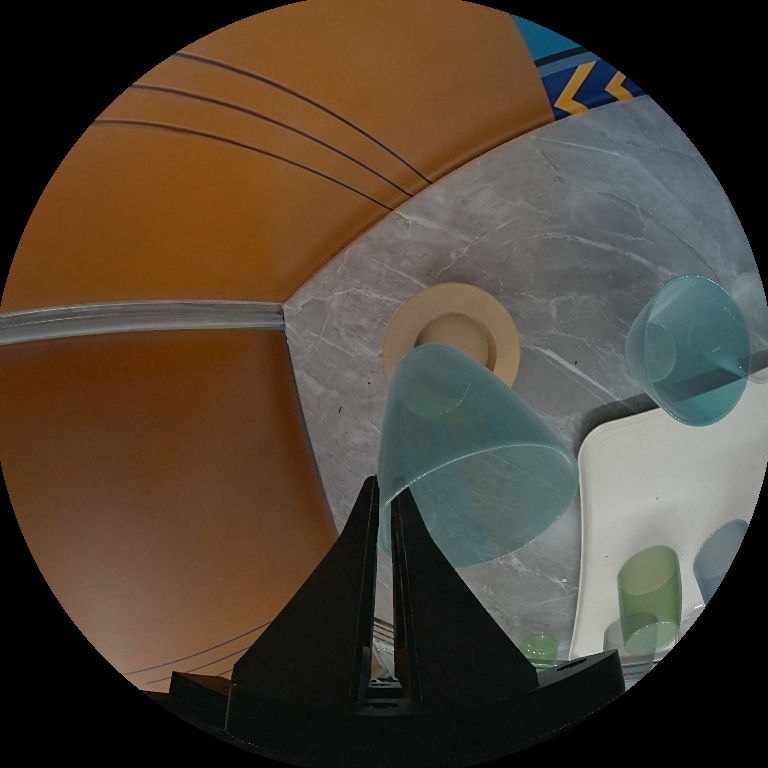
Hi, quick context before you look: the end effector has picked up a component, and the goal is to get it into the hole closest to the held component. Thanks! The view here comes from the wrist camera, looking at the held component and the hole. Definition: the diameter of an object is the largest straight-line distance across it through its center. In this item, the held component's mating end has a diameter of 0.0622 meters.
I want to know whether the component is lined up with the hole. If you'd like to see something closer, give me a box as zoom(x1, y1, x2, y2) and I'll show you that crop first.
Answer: zoom(290, 260, 590, 560)
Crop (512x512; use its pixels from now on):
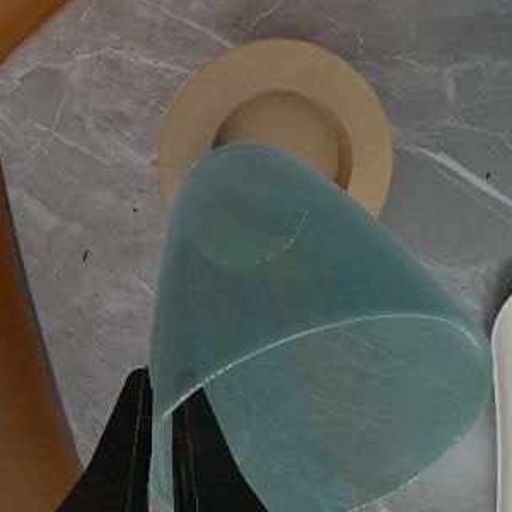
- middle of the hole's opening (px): (284, 164)
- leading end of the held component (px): (243, 205)
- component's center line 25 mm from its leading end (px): (255, 237)
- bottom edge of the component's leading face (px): (237, 263)
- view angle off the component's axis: 28.9 degrees
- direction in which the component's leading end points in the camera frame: [-0.02, -0.46, 0.89]
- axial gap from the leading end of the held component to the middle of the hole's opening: 10 mm
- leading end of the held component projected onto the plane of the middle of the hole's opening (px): (238, 200)
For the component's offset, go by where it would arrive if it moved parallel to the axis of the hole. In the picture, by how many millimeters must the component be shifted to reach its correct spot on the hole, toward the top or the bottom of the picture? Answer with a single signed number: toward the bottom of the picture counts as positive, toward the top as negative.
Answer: -16 mm
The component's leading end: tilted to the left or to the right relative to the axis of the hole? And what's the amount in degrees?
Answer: 0.0 degrees
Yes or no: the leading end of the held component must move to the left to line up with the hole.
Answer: no
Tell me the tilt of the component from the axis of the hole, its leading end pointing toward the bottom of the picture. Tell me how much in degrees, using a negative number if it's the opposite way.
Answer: -13.3
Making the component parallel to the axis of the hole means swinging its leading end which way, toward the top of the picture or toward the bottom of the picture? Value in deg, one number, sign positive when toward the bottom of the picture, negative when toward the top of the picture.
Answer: 13.3
